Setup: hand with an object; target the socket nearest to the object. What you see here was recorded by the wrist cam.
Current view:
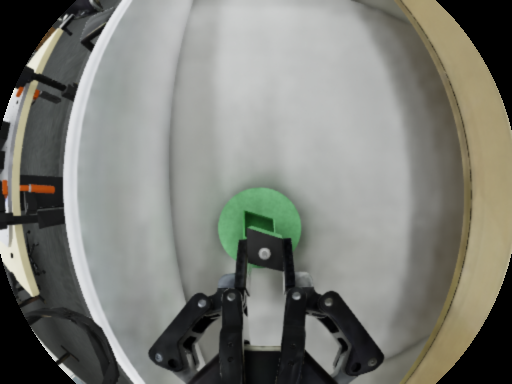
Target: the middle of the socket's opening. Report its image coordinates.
(259, 229)
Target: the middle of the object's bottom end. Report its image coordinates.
(267, 244)
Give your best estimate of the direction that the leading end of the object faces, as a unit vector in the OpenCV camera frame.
[0.10, 0.12, 0.99]
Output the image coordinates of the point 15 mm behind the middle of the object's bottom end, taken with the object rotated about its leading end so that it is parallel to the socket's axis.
(267, 250)
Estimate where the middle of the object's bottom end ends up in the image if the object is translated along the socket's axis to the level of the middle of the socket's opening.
(266, 241)
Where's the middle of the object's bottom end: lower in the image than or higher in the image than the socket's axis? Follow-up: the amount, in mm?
Lower, 10.0 mm
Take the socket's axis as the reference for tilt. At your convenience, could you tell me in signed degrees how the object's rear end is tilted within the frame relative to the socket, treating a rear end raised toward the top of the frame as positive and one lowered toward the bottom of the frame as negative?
+8°
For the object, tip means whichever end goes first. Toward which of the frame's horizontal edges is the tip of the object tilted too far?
Toward the bottom edge
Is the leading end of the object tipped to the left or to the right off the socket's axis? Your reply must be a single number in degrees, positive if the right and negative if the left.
4
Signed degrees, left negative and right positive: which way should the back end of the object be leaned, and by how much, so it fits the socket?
+4°
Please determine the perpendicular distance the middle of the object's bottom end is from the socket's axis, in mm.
11.7 mm
